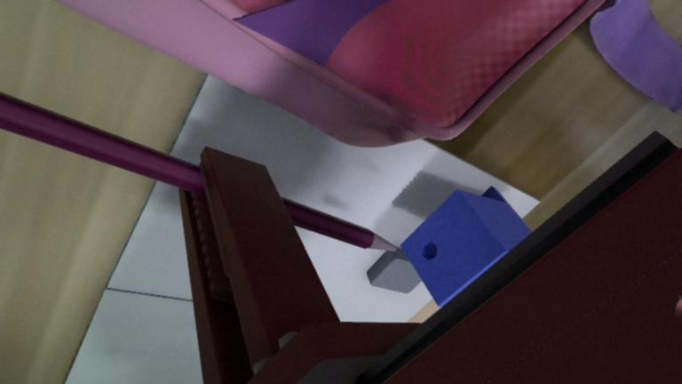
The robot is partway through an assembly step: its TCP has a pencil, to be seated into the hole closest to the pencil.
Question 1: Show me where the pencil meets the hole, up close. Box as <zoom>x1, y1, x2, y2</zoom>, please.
<zoom>340, 180, 450, 290</zoom>
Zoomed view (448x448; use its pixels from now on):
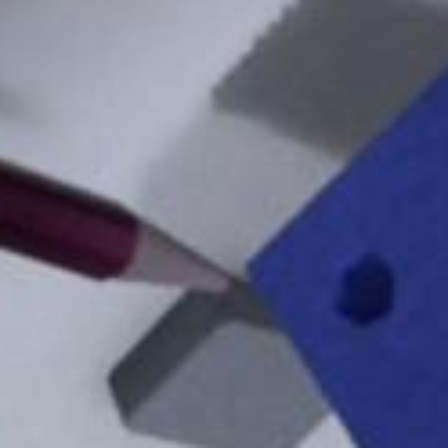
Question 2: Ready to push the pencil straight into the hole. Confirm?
No. Tilt the pencil's back end 10.9° down in the image and 5.2° toward the camera, pivoting on its leading end. Move the pencil 1 mm up in the image. Then push it straight in.
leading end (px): (249, 290)
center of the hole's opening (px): (361, 286)
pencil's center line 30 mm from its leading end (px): (48, 220)
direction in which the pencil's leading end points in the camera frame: [0.75, 0.32, 0.58]
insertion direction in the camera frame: [0.71, 0.14, 0.69]
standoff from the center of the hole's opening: 22 mm
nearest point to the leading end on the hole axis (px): (249, 279)
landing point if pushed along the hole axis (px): (361, 297)
